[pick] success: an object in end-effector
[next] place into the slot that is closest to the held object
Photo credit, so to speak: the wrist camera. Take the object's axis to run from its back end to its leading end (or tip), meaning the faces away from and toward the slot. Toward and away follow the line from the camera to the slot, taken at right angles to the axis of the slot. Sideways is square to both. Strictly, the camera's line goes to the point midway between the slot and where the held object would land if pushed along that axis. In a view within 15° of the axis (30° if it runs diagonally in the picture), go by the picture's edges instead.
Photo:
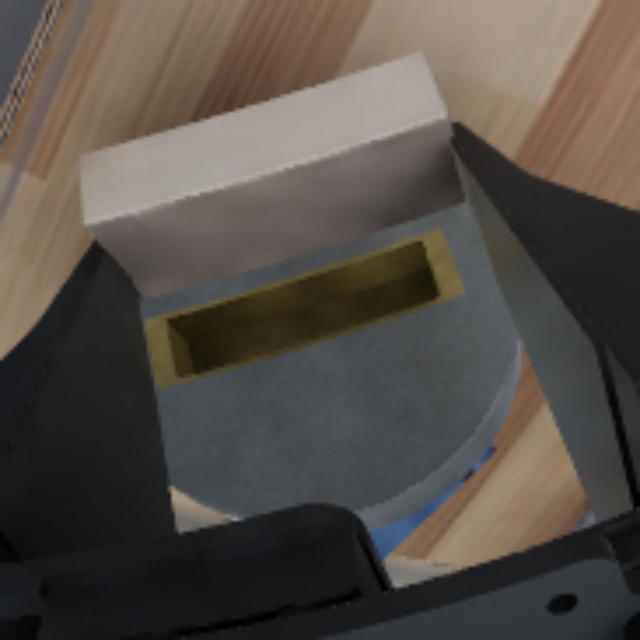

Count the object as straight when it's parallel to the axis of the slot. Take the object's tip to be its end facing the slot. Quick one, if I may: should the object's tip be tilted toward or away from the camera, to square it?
Away

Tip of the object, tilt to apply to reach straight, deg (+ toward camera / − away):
-3°

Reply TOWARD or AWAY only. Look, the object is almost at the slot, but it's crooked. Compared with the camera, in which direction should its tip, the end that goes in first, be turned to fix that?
AWAY

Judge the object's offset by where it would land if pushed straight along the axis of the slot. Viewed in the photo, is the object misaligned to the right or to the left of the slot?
Right

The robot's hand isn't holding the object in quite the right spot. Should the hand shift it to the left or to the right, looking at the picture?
It should shift it to the left.
